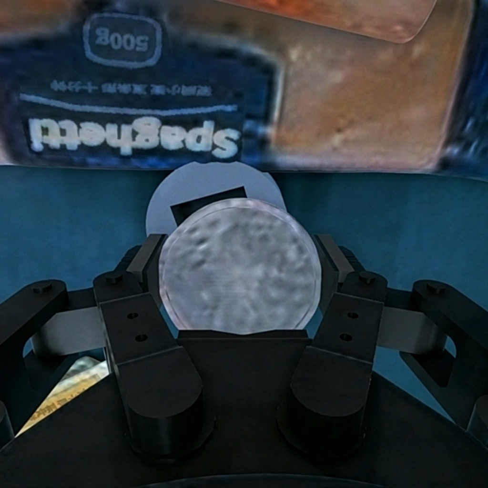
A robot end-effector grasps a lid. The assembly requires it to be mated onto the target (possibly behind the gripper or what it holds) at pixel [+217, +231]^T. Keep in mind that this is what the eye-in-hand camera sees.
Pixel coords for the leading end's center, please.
(239, 276)
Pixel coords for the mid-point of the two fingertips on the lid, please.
(239, 257)
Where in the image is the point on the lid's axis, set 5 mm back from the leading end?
(239, 280)
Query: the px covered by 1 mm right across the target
2.4
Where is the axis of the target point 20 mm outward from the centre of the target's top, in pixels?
(213, 250)
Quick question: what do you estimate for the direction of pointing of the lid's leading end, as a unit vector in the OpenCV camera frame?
[-0.02, -0.19, 0.98]
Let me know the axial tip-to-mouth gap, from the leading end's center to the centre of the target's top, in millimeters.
15.2 mm
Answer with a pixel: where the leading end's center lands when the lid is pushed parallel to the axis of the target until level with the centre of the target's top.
(240, 260)
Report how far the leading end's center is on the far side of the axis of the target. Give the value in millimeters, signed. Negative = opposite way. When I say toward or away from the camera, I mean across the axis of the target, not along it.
11.6
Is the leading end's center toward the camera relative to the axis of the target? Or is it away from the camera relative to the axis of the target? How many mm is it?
Away, 11.6 mm
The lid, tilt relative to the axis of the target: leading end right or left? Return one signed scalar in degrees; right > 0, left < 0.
0
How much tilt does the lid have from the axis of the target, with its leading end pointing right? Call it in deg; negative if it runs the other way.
0
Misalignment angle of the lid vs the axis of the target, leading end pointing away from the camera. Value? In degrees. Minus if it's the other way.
11
